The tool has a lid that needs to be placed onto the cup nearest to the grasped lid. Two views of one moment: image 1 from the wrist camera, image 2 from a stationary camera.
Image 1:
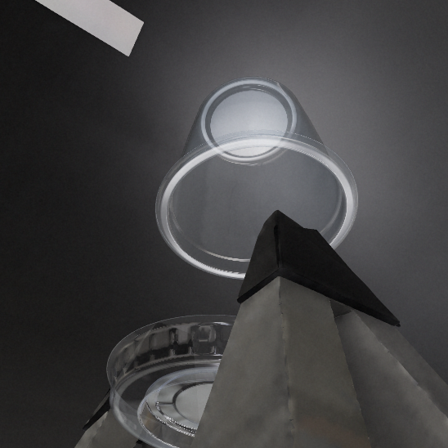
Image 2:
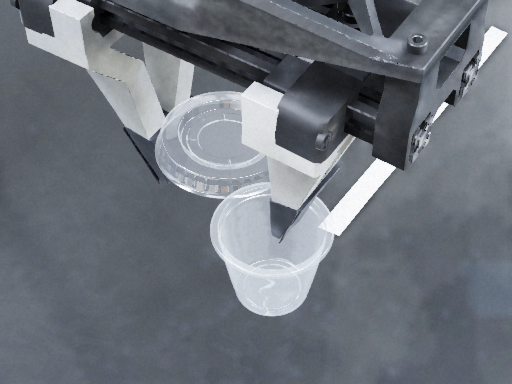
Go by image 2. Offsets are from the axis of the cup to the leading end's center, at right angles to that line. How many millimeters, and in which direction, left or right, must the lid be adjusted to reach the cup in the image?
15 mm, right

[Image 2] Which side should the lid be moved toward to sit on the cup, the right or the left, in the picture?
right

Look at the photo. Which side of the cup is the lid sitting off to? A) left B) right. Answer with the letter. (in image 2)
A

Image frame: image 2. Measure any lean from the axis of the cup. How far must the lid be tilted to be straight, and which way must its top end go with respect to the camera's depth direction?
3 degrees, top end toward the camera

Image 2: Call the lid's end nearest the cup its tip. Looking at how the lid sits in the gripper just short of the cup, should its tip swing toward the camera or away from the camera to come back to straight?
Its tip should swing 3° away from the camera.

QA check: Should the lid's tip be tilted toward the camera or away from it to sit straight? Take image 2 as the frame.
The tip should be tilted 3° away from the camera.

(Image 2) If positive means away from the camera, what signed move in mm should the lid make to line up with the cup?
-7 mm

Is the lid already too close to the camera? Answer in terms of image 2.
No

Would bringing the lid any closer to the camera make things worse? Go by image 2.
No

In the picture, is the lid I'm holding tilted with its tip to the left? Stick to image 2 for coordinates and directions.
Yes

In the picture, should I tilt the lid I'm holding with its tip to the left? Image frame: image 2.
No
